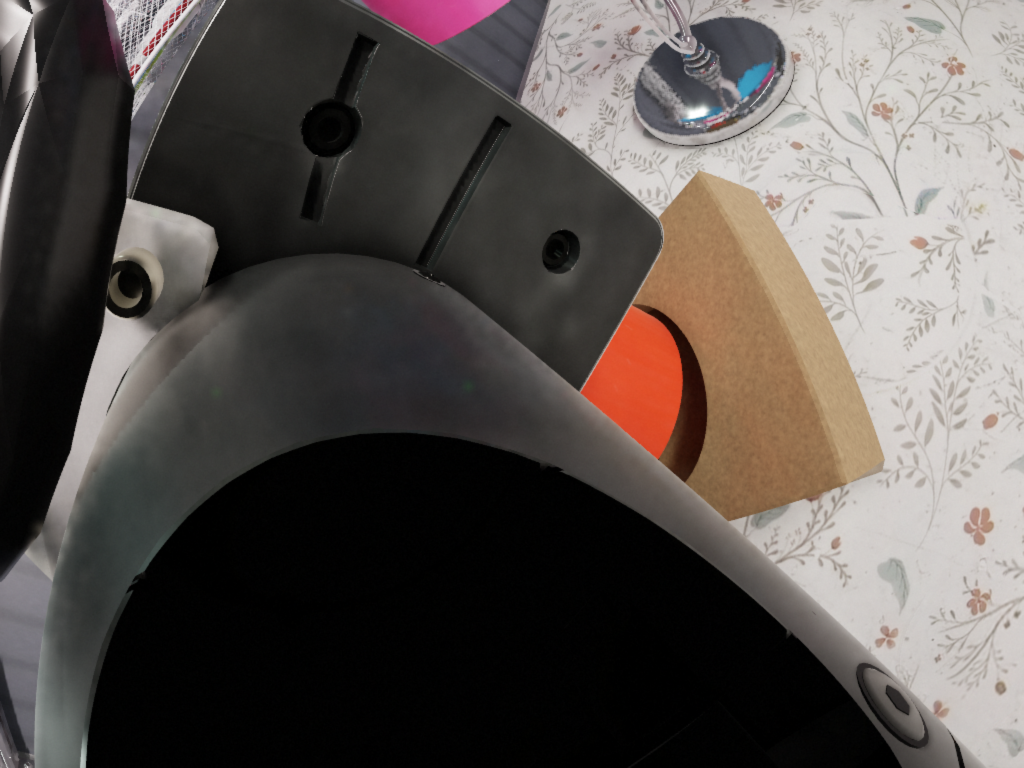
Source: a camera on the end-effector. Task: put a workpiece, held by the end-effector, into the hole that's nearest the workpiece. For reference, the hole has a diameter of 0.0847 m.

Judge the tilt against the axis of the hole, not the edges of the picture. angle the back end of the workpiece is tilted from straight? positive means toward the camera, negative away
+7°
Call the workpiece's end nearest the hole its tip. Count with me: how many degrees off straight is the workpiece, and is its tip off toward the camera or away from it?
7 degrees, away from the camera.
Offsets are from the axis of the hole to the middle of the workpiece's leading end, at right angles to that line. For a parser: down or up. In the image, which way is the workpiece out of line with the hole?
up
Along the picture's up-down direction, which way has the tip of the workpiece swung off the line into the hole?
Downward
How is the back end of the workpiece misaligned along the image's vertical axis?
Tilted up
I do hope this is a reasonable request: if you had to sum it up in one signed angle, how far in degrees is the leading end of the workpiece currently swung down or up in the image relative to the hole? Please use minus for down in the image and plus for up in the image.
-22°
